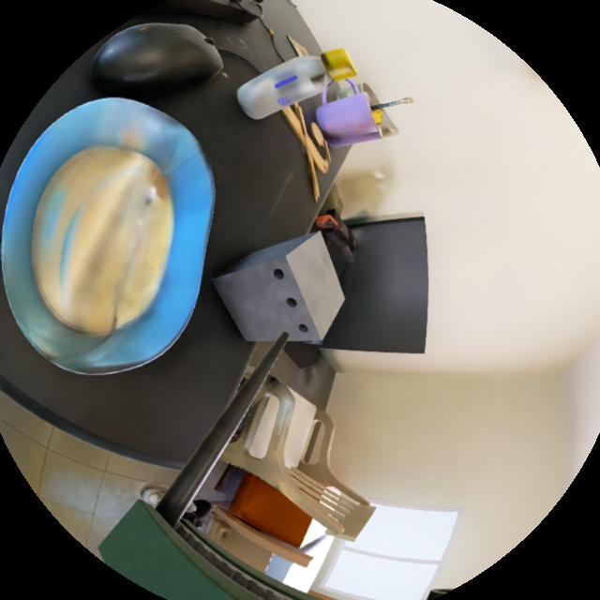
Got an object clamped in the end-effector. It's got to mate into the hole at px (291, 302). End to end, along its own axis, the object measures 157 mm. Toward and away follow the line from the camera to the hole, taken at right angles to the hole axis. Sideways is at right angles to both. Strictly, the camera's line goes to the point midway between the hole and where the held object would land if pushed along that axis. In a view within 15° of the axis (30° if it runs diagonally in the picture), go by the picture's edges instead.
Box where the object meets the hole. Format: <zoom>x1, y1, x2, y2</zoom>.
<zoom>240, 280, 340, 380</zoom>
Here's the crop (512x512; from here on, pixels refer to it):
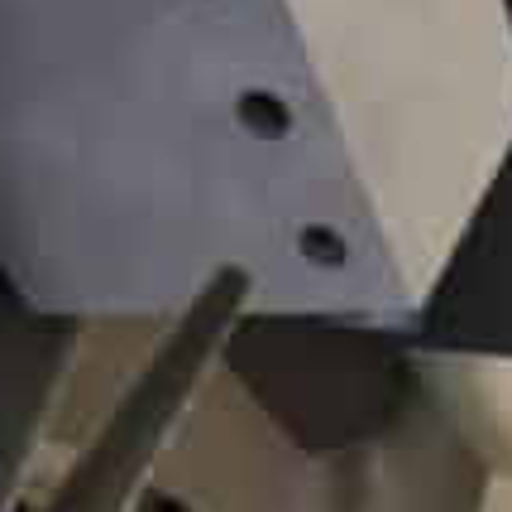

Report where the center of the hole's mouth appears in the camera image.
[263, 115]

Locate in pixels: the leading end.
[235, 274]

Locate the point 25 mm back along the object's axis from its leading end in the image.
[98, 489]

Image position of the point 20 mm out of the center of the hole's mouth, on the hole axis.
[159, 234]

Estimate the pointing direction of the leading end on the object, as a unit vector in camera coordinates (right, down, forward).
[0.35, -0.51, 0.79]

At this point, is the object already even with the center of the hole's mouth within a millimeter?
no

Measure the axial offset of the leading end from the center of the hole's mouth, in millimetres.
20 mm

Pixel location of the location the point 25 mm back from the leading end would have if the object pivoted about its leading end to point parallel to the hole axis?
[74, 484]

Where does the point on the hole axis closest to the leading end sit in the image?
[157, 237]

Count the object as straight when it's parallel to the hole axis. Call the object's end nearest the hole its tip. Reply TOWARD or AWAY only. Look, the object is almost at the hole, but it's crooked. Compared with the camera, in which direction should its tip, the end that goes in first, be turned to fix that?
TOWARD

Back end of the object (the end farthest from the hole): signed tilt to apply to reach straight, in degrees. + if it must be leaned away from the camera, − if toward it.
4°
